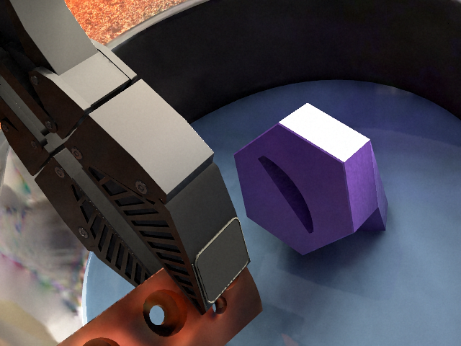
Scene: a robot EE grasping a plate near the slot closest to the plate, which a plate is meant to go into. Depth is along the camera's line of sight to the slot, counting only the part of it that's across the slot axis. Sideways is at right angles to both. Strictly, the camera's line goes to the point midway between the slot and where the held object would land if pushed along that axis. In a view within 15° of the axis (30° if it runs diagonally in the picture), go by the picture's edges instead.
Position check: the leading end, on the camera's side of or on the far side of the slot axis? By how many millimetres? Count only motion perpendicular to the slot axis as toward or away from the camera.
15.7 mm to the far side
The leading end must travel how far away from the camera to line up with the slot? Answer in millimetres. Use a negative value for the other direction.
-15.7
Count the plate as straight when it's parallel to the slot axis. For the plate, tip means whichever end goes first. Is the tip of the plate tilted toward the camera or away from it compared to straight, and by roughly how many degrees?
Toward the camera, 5°
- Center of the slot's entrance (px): (290, 192)
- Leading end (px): (241, 268)
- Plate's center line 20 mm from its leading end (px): (205, 297)
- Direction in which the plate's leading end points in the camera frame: [0.65, -0.42, 0.63]
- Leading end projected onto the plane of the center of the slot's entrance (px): (285, 229)
